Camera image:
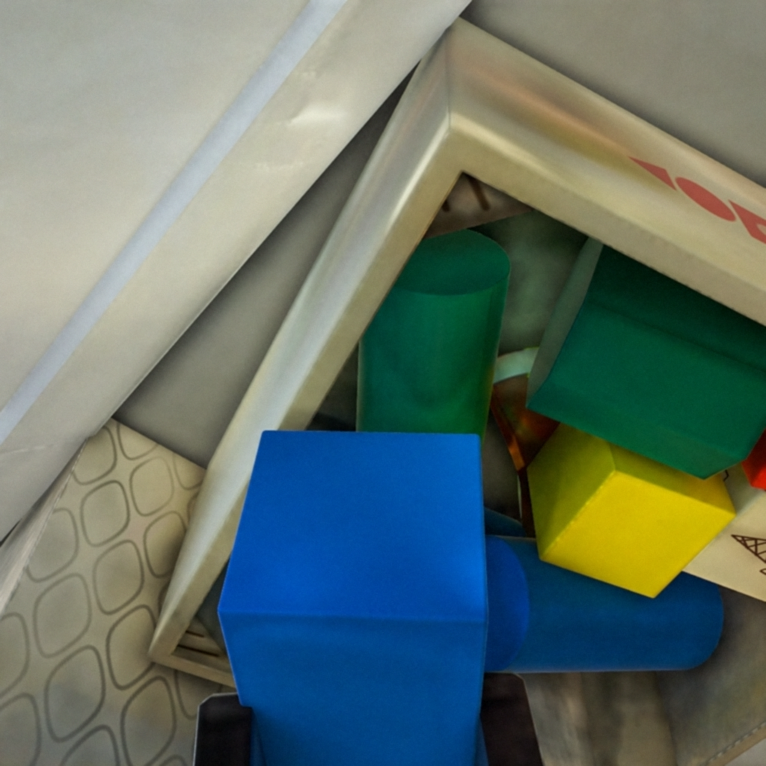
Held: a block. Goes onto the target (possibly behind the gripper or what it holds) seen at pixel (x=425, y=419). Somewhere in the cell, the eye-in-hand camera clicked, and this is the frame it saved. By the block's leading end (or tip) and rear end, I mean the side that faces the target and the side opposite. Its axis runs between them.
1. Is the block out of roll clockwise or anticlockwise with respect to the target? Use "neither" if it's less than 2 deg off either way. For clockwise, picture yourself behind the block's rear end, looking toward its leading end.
anticlockwise

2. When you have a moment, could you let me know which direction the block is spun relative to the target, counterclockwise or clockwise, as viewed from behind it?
Counterclockwise

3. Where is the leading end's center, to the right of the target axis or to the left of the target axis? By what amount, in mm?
left, 8 mm

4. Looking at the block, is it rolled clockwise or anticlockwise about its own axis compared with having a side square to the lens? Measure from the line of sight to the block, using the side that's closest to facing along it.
anticlockwise

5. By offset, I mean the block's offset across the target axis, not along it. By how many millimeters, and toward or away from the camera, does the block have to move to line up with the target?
8 mm away from the camera.

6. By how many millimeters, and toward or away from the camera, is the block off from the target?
8 mm toward the camera.

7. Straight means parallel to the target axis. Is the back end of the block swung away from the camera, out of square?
Yes
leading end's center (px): [376, 570]
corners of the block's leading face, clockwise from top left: [261, 428], [480, 432], [464, 678], [300, 672]
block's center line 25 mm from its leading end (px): [364, 723]
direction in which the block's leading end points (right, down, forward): [0.06, -0.63, 0.77]

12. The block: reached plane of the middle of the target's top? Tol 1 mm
no
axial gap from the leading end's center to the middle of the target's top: 46 mm
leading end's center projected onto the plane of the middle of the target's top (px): [388, 387]
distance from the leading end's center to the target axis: 11 mm
